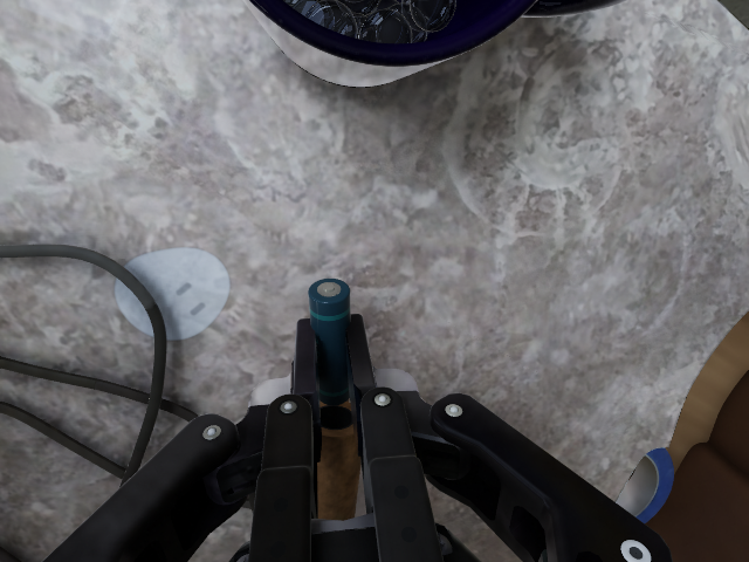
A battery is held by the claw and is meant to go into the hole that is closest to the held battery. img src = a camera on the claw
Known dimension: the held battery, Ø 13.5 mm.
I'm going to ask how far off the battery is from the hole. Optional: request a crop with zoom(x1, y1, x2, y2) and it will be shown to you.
zoom(260, 250, 460, 450)
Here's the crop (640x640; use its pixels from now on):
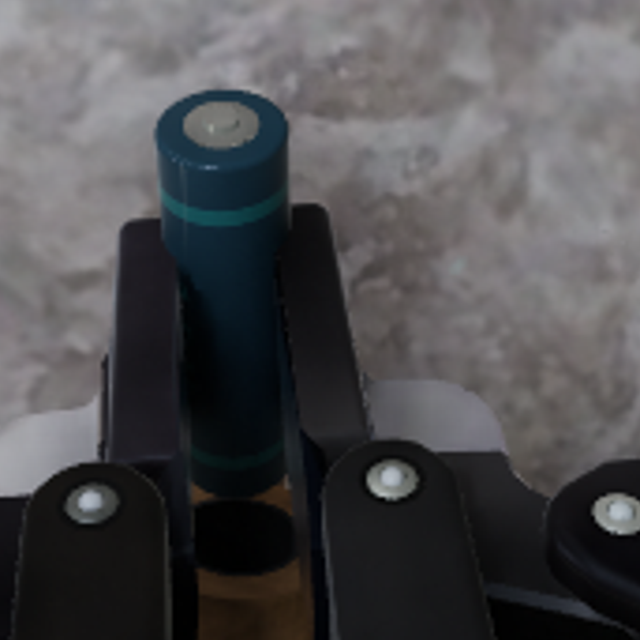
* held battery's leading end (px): (238, 457)
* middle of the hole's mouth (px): (237, 535)
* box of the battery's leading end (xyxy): [181, 414, 294, 503]
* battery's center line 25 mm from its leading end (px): (230, 303)
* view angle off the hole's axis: 56°
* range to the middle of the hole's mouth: 18.8 cm
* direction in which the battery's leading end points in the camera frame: [-0.02, 0.81, 0.58]
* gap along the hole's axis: 8 mm
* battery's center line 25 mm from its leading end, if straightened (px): (255, 265)
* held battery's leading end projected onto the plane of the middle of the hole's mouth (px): (232, 515)
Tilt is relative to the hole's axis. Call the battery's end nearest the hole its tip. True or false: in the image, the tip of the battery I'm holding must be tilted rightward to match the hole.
False
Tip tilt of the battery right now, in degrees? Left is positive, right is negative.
-6°
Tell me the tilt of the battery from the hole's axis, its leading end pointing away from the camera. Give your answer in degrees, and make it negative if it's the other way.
18
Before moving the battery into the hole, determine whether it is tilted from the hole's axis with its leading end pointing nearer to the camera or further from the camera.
further
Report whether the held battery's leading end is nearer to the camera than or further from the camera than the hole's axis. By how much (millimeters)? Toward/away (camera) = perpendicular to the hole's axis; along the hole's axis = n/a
further, 4 mm
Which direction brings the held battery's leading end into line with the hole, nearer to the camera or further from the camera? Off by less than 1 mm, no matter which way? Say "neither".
nearer
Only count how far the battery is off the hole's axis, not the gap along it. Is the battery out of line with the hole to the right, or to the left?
left
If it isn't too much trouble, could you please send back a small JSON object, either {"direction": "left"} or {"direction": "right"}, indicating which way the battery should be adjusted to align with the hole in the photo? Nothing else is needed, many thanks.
{"direction": "right"}
